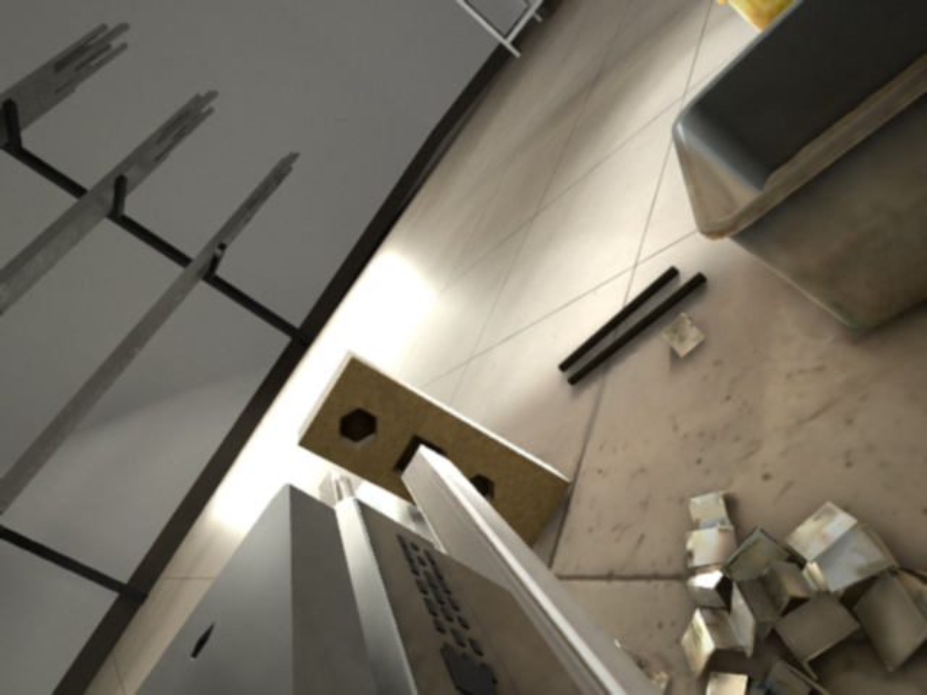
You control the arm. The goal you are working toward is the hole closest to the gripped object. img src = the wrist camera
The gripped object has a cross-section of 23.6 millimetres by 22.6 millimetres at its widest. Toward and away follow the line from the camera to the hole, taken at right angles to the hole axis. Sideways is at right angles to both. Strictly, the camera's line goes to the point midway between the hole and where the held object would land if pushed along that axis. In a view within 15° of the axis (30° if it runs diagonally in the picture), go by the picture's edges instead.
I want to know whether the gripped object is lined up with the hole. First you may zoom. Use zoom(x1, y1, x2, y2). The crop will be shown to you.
zoom(320, 370, 480, 530)
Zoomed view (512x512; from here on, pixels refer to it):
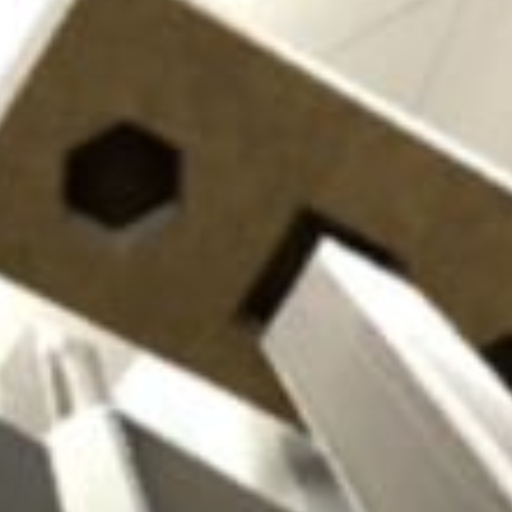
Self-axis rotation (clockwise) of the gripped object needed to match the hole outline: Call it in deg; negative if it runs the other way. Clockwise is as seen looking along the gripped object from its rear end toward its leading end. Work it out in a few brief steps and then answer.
Across its leading end, its midline runs from (308, 370) to (373, 264)
Matched to the hole, that would run from (309, 371) to (372, 264)
So it's rolled about 1° clockwise
=> -1
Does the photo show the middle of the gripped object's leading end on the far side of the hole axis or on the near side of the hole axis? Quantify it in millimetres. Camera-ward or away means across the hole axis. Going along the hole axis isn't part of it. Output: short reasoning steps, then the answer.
Leading end at (340, 317), hole at (321, 292)
Gap along the axis ≈ 31.8 mm
Pushed straight in, it lands at (310, 268)
Its miss has a component of 26.1 px to the near side
Scale that way ≈ 4.51 px/mm
Offset = 26.1 / 4.51 = 5.8 mm
=> Near side, 5.8 mm
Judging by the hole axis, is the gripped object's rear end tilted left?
No
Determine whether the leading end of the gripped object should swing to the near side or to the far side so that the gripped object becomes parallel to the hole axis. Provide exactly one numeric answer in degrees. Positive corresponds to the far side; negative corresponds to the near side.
-1
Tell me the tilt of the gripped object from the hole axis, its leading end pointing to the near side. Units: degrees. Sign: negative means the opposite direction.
-1
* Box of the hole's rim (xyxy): [229, 202, 412, 380]
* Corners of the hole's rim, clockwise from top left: (302, 202), (412, 263), (341, 380), (229, 322)
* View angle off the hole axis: 21°
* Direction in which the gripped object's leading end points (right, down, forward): [-0.27, -0.09, 0.96]
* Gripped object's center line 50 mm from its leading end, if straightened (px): (399, 413)
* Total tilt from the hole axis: 2°
